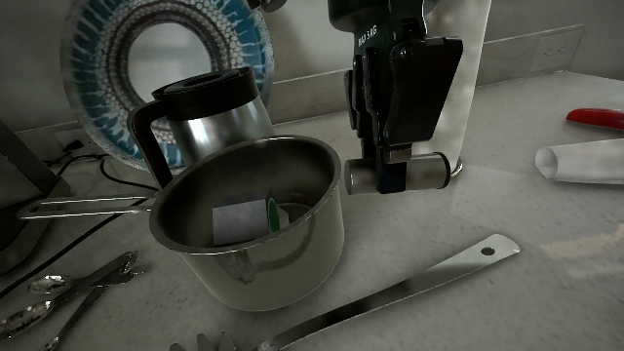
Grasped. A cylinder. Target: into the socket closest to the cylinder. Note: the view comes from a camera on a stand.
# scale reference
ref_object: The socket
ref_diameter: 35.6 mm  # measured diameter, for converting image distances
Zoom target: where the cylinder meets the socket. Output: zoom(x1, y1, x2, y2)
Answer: zoom(240, 30, 560, 350)
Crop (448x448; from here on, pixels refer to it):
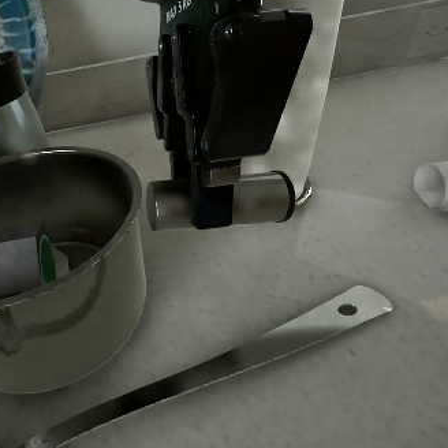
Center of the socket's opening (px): [48, 265]
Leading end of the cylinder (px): [150, 206]
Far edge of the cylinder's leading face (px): [146, 208]
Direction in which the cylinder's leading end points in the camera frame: [-1.00, 0.08, -0.02]
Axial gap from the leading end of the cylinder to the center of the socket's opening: 70 mm
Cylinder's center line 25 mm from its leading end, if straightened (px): [190, 199]
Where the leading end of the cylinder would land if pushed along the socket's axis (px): [40, 226]
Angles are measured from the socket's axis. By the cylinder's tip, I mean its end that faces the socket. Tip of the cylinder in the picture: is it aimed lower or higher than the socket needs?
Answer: higher
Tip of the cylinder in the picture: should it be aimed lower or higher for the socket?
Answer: lower
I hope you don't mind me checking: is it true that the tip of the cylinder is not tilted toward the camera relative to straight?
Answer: No
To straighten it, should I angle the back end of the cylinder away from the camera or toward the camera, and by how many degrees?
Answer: Toward the camera, 4 degrees
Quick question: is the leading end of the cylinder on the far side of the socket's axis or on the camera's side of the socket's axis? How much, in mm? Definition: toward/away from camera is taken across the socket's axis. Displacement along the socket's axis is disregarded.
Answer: Hard to tell from this view: probably between 12 mm to the camera's side and 3 mm to the far side. A closer look or another angle would help.
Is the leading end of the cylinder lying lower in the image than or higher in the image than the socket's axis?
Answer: Higher
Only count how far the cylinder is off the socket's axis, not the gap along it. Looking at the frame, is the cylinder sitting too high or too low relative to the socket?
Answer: Too high
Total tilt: 7°
